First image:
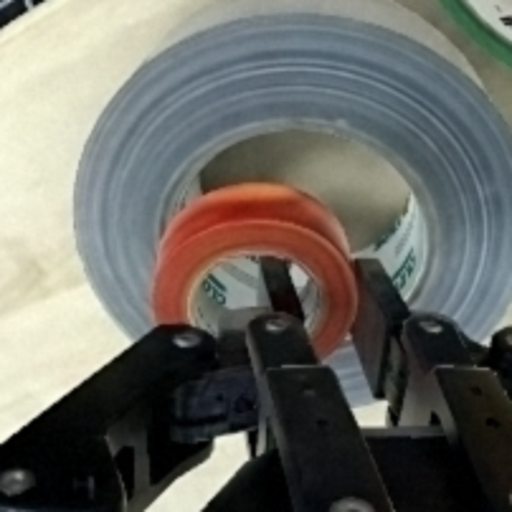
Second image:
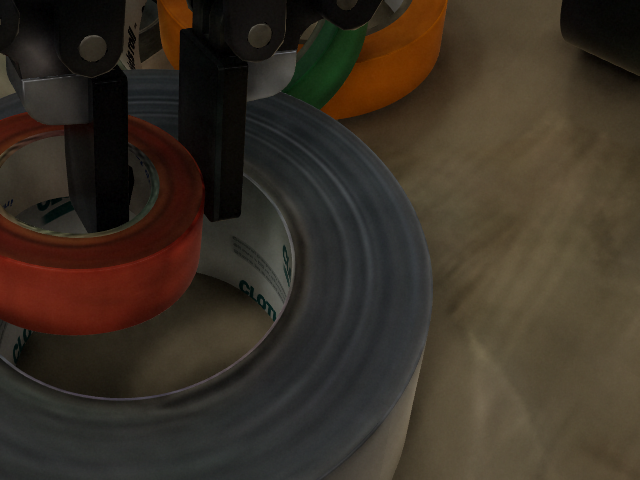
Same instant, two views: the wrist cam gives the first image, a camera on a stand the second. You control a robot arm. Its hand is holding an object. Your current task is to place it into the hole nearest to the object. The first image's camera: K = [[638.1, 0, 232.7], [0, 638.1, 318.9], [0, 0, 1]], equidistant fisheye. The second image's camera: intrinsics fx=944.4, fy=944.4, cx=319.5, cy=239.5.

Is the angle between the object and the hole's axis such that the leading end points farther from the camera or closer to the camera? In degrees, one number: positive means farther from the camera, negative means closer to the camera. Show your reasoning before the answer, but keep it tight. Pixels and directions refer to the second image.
If it were straight, the object would be seen about 42° from end-on
It's seen about 46° from end-on
Its tail end leans 46 - 42 = 4° farther from the camera, so its leading end points closer to the camera
Final answer: -4

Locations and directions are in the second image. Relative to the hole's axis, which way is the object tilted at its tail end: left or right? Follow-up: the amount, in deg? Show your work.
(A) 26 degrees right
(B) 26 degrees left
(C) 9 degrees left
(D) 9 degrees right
Leading end at (77, 244)
10 mm back along its center line: (77, 211)
If it were straight, that would be at (70, 213)
The difference has a component of 7.2 px right
At about 4.82 px/mm, that's 7.2 / 4.82 = 1.5 mm
Its tail end leans asin(1.5 / 10) = 9° that way, so its leading end points left
Final answer: D

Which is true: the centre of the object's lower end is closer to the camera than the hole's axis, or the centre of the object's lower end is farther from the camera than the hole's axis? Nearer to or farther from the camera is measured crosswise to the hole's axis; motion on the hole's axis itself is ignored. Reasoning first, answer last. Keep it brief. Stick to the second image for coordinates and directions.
The second image: leading end at (77, 244), hole at (133, 258)
The first image: leading end at (254, 267), hole at (298, 249)
Let g be the gap along the axis, d the offset away from the second image's camera, and s the offset to the right in the second image
s ≈ -11.6 mm
In the second image it looks 4.9 mm out along the axis: 0.65 g + 0.76 d + 0.03 s = 4.9
In the first image it looks 6.1 mm out along the axis: 0.56 g - 0.82 d + 0.15 s = 6.1
Solving: g = 10.7 mm, d = -2.3 mm
Final answer: Closer
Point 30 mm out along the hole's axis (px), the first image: (291, 315)
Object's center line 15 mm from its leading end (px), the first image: (256, 299)
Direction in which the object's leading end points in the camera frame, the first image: [-0.02, -0.63, 0.78]
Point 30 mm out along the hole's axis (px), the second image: (118, 165)
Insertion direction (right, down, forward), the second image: [-0.05, 0.66, 0.75]
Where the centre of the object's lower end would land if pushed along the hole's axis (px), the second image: (84, 274)
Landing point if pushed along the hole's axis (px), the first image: (257, 246)

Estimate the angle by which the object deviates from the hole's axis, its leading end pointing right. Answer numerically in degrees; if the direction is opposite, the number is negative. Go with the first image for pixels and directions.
-9

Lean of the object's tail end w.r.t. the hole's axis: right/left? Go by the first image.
Right
